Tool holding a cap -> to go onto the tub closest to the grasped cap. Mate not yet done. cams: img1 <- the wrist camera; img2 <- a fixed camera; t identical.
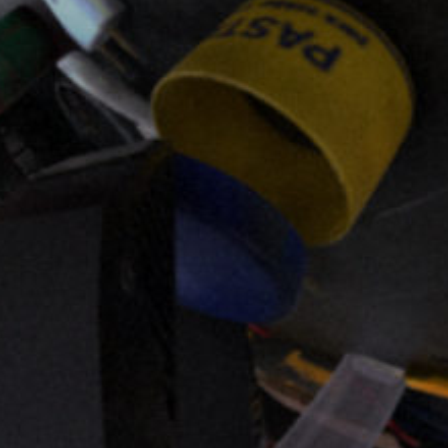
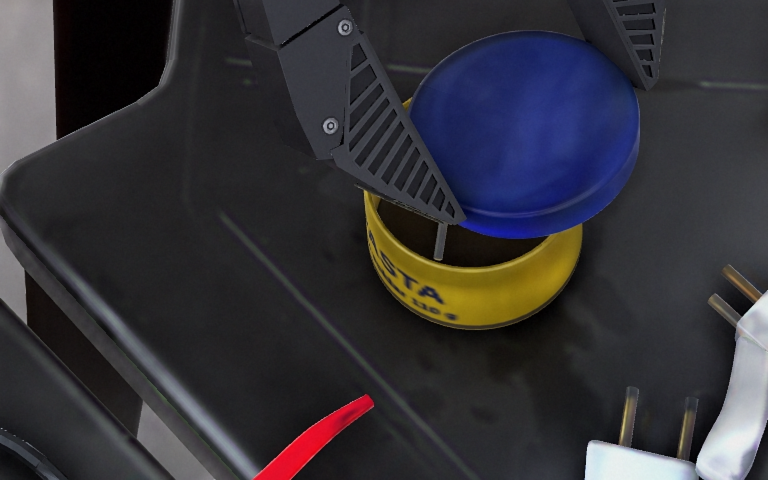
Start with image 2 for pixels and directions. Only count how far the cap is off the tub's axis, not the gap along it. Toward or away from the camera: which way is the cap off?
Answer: Away from the camera
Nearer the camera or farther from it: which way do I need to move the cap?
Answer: Nearer the camera.
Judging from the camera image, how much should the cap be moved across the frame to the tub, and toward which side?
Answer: 16.4 mm toward the left
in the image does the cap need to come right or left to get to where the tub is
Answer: left
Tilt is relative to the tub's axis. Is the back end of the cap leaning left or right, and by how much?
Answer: Left, 8°
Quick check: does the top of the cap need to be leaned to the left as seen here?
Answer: No.
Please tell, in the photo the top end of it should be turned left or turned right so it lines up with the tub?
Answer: right
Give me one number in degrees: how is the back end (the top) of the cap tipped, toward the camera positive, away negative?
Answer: -8°
